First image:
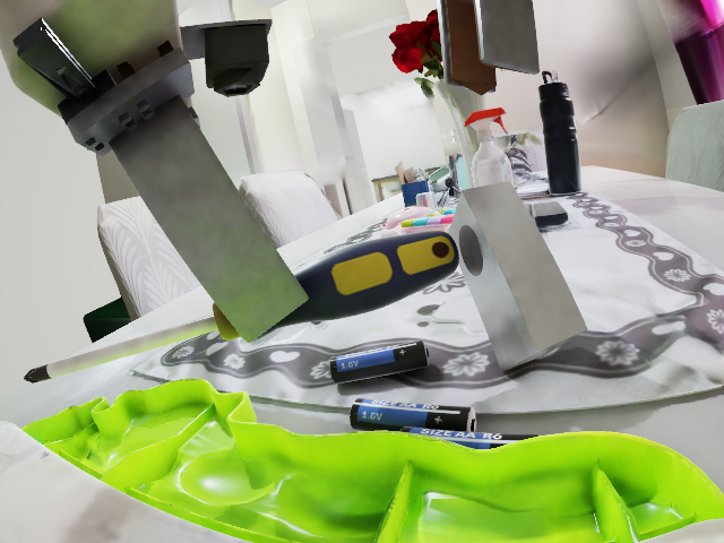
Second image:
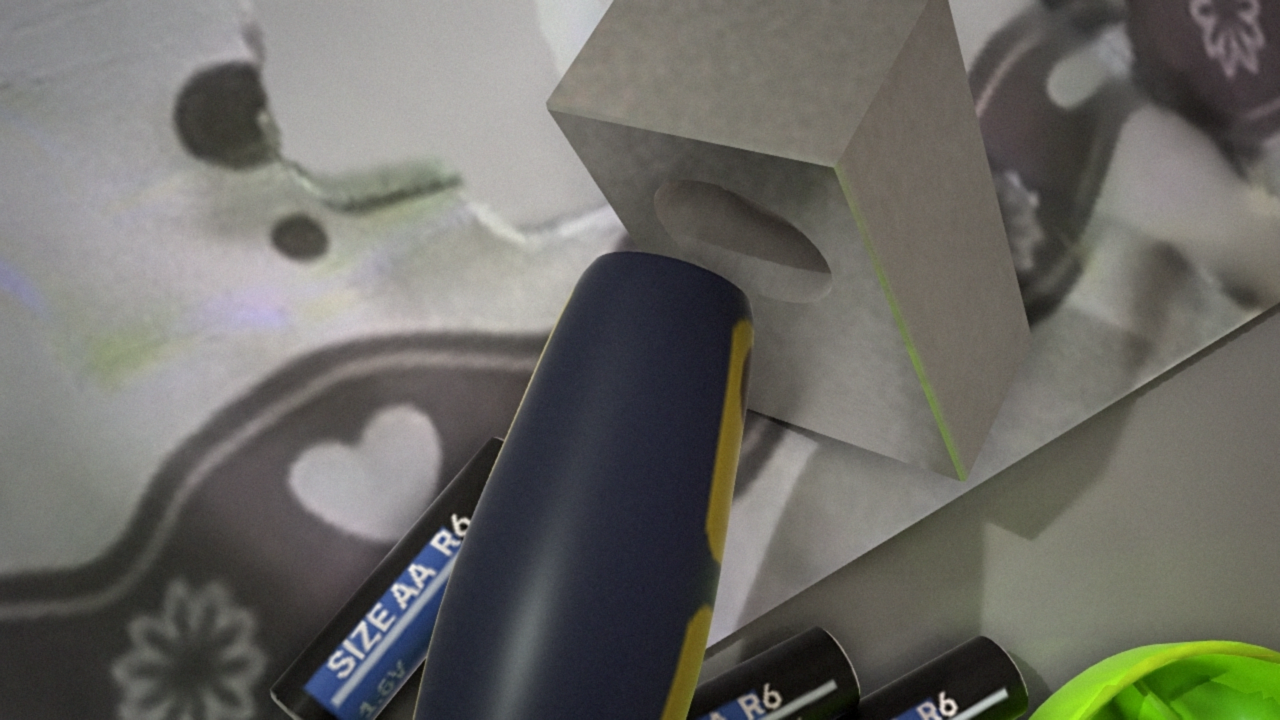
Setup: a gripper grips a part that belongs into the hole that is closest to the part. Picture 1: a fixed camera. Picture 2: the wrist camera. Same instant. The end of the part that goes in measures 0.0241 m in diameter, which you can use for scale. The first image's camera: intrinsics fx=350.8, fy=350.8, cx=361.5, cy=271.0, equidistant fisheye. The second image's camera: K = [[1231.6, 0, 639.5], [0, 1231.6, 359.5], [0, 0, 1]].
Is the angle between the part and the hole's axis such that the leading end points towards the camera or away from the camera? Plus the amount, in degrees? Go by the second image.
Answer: 0°

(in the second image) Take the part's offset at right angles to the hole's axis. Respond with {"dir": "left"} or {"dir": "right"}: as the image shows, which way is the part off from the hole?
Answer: {"dir": "left"}

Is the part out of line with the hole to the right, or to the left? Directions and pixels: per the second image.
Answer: left

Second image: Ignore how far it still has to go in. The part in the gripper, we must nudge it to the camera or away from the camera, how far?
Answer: Away from the camera, 1.6 mm.

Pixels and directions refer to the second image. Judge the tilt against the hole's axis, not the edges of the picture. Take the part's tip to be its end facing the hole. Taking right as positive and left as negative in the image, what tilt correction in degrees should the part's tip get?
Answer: 14°

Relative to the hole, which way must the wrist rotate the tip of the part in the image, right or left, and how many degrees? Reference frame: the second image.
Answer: Right, 14 degrees
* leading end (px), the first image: (448, 251)
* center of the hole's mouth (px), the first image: (470, 250)
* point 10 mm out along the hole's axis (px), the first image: (451, 255)
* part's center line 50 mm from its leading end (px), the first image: (351, 280)
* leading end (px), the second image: (674, 277)
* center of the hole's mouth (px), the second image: (741, 244)
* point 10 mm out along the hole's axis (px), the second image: (703, 309)
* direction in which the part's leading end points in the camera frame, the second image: [0.27, -0.92, 0.29]
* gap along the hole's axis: 9.0 mm
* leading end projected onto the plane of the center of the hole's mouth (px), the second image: (709, 219)
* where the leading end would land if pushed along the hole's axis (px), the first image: (465, 246)
